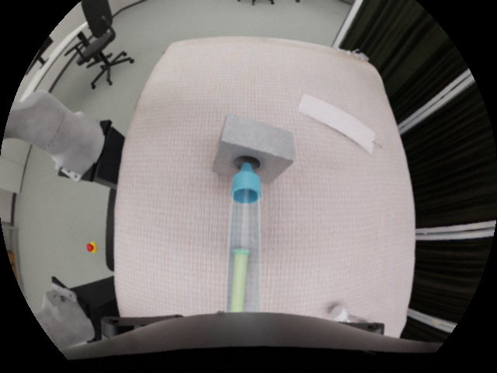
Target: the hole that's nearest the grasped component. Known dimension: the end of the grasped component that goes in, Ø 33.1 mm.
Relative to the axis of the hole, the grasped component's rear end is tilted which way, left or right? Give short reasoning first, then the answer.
Leading end at (246, 164)
50 mm back along its center line: (245, 197)
If it were straight, that would be at (243, 201)
The difference has a component of 1.9 px right
At about 0.89 px/mm, that's 1.9 / 0.89 = 2.1 mm
Its rear end leans asin(2.1 / 50) = 2° that way, so its leading end points left
So: Right

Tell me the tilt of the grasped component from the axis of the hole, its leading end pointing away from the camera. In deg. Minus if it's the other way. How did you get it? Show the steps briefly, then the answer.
If it were straight, the grasped component would be seen about 58° from end-on
It's seen about 46° from end-on
Its rear end leans 58 - 46 = 12° toward the camera, so its leading end points away from the camera
So: 12
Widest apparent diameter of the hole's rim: 27 px
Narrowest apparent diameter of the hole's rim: 15 px
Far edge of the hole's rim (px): (245, 170)
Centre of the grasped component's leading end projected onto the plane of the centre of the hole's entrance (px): (246, 163)
